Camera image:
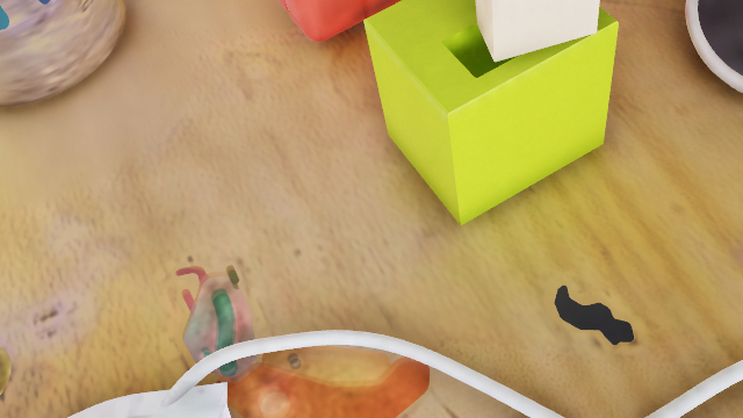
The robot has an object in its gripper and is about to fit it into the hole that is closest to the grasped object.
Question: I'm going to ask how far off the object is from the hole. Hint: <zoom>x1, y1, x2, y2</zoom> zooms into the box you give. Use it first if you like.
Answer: <zoom>370, 0, 730, 360</zoom>
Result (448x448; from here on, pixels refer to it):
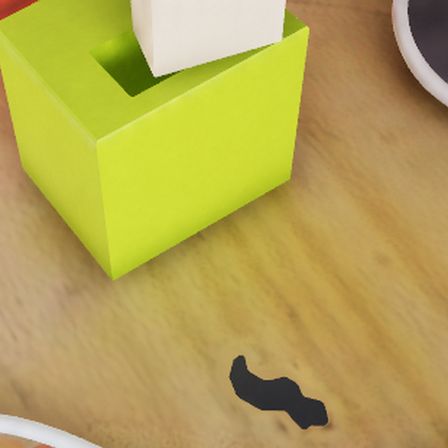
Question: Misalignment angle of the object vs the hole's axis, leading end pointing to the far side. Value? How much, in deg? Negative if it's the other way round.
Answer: +1.4
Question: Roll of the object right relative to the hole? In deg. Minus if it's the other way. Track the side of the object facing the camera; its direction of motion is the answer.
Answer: -16.5
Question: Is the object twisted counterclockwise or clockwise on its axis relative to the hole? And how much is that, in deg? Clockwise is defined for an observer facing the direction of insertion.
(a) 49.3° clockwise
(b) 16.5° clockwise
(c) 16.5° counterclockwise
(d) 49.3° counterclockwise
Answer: b
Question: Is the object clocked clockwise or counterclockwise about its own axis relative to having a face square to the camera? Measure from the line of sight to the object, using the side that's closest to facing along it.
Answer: counterclockwise
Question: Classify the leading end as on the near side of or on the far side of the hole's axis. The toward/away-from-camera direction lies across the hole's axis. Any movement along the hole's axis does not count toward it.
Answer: far side
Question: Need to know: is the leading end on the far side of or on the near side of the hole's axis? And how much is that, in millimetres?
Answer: 1.1 mm to the far side
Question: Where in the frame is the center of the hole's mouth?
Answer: [167, 43]
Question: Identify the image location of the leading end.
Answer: [205, 35]
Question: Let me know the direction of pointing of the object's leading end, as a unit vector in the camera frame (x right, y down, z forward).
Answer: [0.16, 0.54, 0.83]
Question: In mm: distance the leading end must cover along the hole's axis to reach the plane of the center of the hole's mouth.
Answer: 0.5 mm
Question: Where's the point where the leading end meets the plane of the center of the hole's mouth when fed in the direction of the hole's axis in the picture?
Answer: [205, 37]
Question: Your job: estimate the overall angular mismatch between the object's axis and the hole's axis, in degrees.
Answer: 1.4
